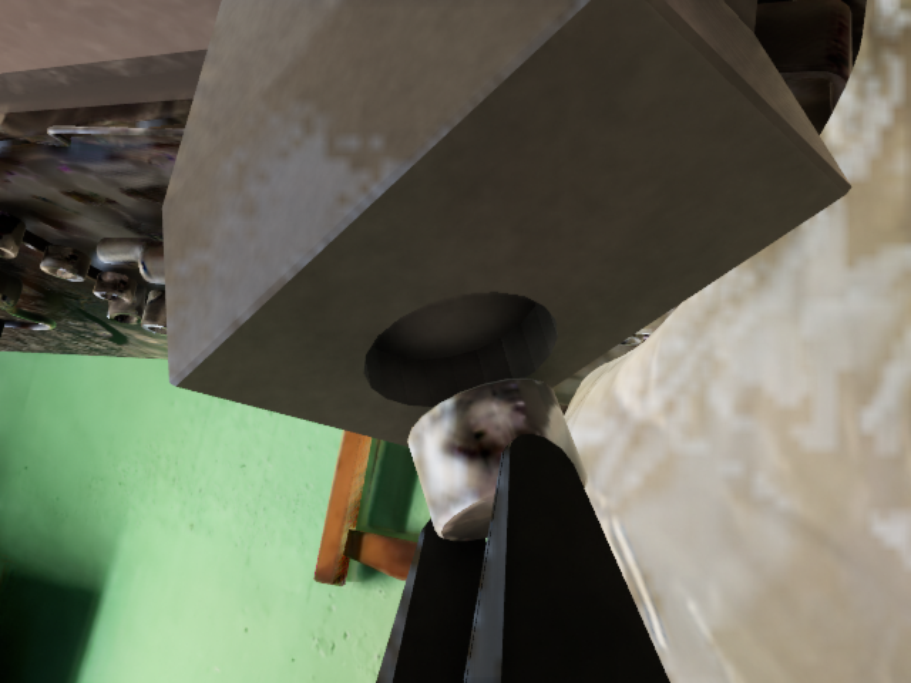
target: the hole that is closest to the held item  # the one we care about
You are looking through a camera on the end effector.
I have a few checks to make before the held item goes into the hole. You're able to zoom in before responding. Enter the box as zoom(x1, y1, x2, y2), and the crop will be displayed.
zoom(320, 200, 640, 520)
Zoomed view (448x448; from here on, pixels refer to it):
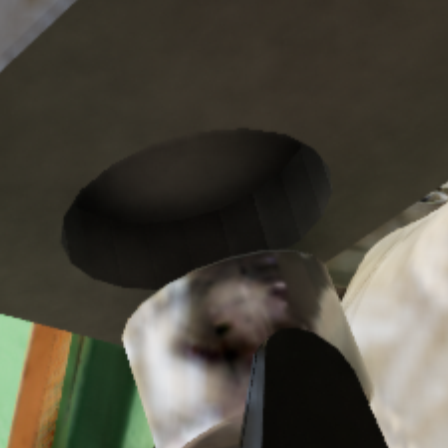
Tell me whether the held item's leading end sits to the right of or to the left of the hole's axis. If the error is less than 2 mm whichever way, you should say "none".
none
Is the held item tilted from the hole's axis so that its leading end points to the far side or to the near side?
near side
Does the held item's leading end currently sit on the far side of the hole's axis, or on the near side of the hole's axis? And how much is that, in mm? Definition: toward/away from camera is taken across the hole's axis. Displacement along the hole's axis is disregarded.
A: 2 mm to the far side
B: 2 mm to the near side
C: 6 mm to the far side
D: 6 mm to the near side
C
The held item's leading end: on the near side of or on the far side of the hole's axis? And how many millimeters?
far side, 6 mm
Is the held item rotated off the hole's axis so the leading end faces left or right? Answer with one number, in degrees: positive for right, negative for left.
-5
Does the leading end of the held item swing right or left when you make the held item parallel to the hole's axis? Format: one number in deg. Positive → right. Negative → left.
+5
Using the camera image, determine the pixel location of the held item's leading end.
(223, 301)
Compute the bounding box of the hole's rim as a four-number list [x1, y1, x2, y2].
[62, 130, 331, 289]
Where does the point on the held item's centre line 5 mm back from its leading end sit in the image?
(242, 354)
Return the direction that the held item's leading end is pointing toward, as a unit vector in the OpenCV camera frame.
[-0.31, -0.84, 0.45]
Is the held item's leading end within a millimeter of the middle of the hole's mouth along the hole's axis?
no
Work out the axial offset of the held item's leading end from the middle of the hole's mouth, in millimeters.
5 mm
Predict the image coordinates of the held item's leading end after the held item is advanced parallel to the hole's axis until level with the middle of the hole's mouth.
(210, 251)
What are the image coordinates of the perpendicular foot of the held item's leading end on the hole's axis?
(211, 267)
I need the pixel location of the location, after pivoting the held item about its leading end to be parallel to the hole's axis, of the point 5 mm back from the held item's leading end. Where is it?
(237, 353)
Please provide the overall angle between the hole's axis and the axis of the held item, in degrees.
8°
